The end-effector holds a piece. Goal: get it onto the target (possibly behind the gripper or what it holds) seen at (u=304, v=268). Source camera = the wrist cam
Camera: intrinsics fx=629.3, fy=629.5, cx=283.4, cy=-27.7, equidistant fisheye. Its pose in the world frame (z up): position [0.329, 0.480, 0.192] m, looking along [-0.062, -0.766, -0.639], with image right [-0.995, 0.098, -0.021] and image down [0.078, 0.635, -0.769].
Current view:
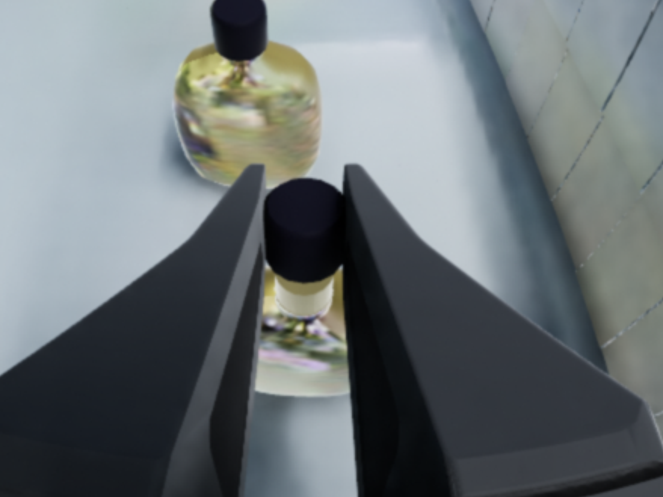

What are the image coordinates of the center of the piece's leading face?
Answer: x=304, y=252

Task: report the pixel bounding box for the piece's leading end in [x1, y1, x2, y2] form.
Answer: [264, 222, 345, 285]

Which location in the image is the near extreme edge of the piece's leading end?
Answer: x=304, y=285

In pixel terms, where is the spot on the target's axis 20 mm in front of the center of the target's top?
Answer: x=305, y=221

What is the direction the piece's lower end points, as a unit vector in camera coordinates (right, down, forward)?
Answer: [0.01, 0.89, 0.45]

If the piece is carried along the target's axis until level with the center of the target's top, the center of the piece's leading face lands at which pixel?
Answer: x=304, y=259

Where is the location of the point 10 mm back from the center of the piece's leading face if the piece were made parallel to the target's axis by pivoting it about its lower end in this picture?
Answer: x=305, y=229

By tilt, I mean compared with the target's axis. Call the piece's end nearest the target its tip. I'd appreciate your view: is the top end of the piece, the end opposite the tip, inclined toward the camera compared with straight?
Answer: No

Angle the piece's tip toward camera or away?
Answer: away

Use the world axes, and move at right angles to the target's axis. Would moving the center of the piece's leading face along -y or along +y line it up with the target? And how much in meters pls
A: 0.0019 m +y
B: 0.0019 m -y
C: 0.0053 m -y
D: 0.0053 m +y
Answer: A

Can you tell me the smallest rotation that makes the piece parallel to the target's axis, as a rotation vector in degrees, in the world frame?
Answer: [-13, 2, 0]

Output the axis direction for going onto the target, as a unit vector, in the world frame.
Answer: [0.00, 0.00, -1.00]

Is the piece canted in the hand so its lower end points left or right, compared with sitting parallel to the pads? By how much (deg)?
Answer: 0 degrees

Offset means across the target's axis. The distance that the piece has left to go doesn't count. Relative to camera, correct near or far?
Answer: Near

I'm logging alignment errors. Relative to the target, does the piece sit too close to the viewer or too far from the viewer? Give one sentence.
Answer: It sits too far from the viewer.
